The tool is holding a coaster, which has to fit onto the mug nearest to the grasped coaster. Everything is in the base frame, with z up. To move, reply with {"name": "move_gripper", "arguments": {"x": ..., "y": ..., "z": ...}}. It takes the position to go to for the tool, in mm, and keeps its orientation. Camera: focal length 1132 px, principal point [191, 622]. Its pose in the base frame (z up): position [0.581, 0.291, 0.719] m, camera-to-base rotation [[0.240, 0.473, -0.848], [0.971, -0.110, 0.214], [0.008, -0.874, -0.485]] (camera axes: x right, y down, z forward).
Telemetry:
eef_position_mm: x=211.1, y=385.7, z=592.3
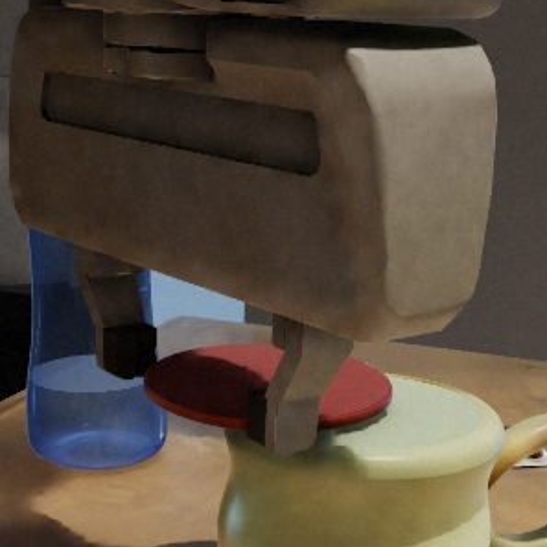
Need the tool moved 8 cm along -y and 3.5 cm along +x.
{"name": "move_gripper", "arguments": {"x": 246.1, "y": 305.7, "z": 592.3}}
